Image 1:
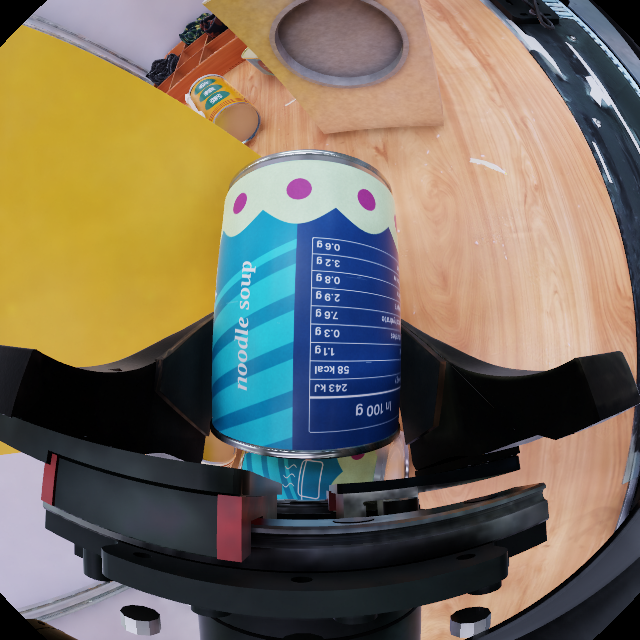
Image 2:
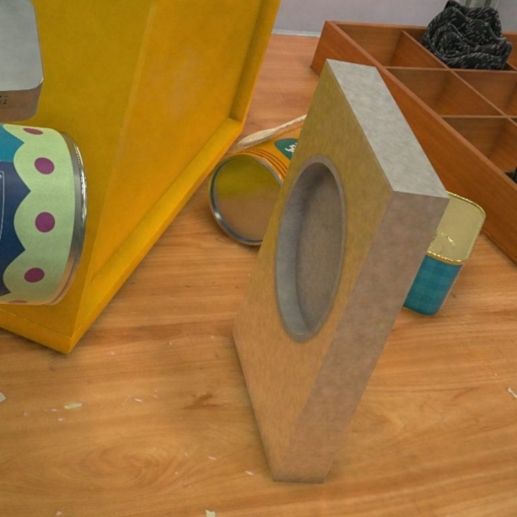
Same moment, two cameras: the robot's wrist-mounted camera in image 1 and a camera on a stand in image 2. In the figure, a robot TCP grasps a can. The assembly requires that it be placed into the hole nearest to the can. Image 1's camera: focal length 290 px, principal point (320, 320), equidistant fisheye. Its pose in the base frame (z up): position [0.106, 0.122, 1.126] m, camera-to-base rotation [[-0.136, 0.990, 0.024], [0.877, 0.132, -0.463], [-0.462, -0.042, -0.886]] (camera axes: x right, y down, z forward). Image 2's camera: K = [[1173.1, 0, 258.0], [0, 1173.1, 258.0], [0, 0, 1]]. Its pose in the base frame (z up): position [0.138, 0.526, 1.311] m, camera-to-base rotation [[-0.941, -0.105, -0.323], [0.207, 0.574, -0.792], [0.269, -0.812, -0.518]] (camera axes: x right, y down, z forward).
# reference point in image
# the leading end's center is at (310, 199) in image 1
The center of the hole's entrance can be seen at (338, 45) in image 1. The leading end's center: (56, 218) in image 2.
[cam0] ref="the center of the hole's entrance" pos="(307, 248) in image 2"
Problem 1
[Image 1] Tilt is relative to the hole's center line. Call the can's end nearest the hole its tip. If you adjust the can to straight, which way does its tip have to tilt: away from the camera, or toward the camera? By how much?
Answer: Toward the camera, 8 degrees
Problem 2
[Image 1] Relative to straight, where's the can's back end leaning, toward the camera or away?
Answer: It's leaning toward the camera.
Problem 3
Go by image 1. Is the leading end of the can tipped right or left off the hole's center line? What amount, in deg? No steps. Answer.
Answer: 6° left
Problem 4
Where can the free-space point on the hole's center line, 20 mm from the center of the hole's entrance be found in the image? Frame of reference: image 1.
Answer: (335, 61)
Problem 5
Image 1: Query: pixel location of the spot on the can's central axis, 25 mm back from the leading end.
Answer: (308, 244)
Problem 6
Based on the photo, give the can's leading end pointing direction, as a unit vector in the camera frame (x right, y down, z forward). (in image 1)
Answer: [0.02, -0.99, 0.11]
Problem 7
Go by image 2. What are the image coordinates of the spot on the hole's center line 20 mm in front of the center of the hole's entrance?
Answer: (271, 243)
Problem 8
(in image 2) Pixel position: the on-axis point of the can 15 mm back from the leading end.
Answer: (26, 215)
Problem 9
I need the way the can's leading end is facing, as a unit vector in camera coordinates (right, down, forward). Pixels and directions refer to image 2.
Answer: [0.87, 0.06, 0.48]
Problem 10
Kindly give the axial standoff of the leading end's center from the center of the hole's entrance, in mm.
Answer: 131.0
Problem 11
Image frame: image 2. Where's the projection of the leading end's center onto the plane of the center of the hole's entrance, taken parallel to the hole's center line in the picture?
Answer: (307, 247)
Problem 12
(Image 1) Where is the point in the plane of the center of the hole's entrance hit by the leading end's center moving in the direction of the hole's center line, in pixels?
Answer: (338, 44)
